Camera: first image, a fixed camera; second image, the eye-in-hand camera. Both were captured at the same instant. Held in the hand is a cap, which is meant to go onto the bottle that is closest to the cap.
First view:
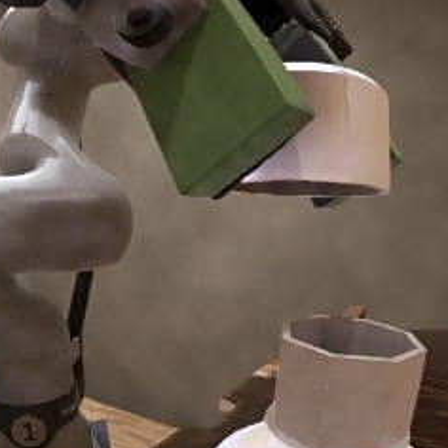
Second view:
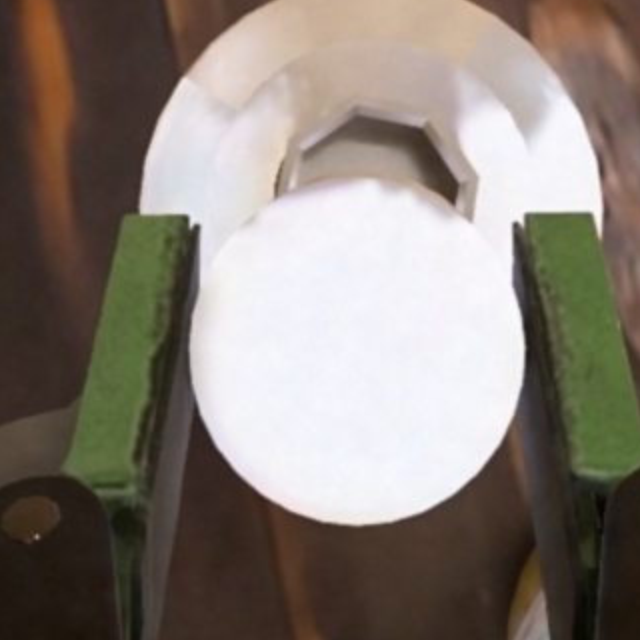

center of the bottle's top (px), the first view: [351, 334]
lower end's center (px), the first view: [303, 190]
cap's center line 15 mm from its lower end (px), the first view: [303, 115]
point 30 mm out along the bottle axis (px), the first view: [368, 166]
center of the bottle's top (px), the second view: [375, 198]
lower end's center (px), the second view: [359, 321]
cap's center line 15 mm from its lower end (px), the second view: [357, 342]
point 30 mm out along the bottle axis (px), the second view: [379, 192]
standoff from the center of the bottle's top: 0.0252 m
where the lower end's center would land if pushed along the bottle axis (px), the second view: [359, 309]
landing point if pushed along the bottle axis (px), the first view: [293, 316]
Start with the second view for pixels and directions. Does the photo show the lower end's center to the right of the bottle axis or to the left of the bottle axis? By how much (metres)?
left, 0.0022 m
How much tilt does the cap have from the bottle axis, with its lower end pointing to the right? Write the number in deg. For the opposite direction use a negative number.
1
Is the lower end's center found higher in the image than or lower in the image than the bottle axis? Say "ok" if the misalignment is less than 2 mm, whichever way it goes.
lower
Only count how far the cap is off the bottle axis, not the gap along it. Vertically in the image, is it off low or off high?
Low
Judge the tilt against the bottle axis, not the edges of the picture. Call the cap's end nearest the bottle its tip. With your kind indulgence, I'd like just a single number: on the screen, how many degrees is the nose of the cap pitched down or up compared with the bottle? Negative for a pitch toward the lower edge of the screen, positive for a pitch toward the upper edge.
+4°
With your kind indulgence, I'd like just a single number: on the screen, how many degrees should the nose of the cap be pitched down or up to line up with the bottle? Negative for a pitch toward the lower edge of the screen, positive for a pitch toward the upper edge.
-4°
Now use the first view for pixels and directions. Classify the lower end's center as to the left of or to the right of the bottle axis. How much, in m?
left, 0.0115 m
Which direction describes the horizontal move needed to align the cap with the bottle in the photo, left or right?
Right
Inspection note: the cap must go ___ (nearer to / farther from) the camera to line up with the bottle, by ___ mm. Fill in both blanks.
Nearer to, 8.2 mm
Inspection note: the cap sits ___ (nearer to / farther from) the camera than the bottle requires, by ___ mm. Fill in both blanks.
Farther from, 8.2 mm
